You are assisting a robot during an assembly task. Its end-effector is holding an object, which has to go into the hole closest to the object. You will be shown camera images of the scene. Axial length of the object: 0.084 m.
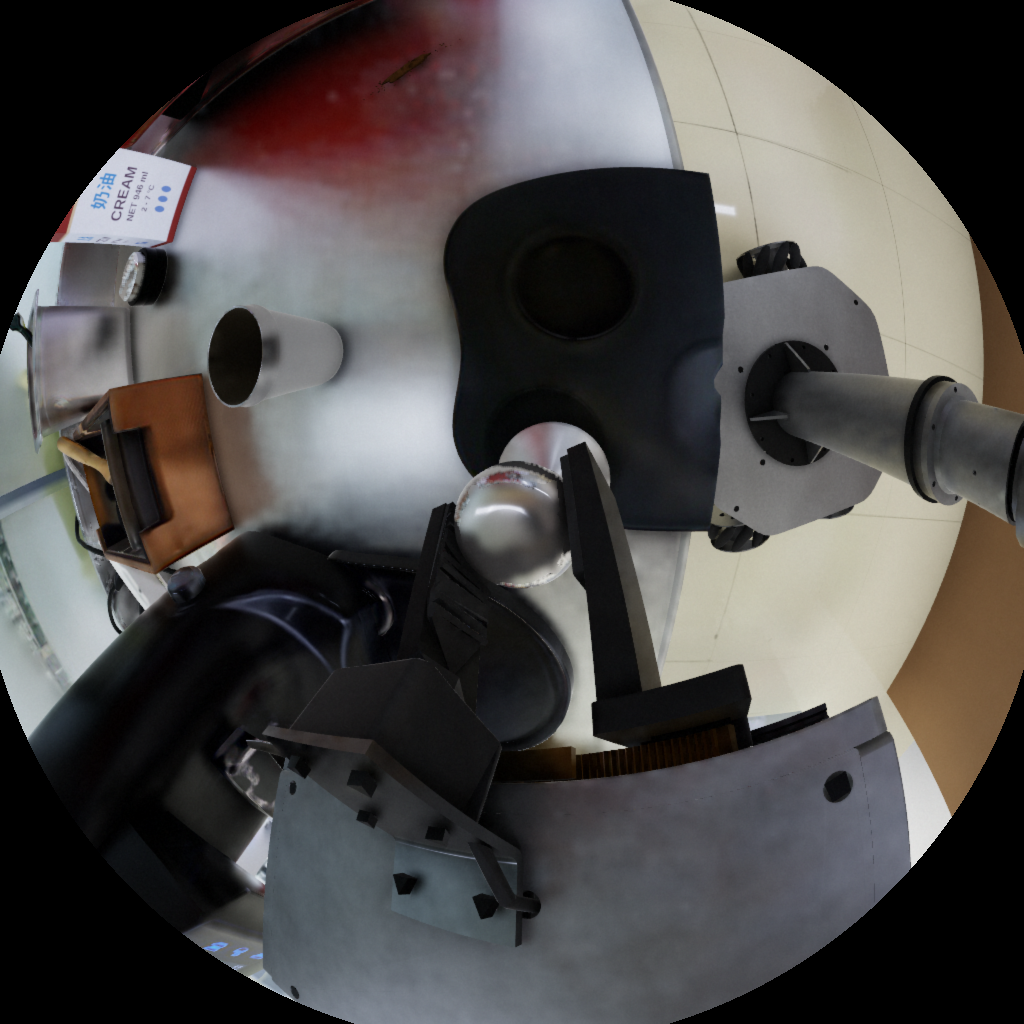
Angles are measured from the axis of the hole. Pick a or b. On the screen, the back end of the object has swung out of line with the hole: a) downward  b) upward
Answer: b
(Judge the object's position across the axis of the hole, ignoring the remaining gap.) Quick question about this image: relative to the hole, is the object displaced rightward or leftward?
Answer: It's displaced rightward.
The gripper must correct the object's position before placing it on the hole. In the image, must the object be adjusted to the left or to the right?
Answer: To the left
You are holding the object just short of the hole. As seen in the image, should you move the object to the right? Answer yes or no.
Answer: No
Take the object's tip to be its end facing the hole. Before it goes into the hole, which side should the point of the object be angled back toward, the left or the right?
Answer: It should be angled back toward the left.
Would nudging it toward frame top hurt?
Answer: No
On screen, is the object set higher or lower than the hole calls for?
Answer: lower
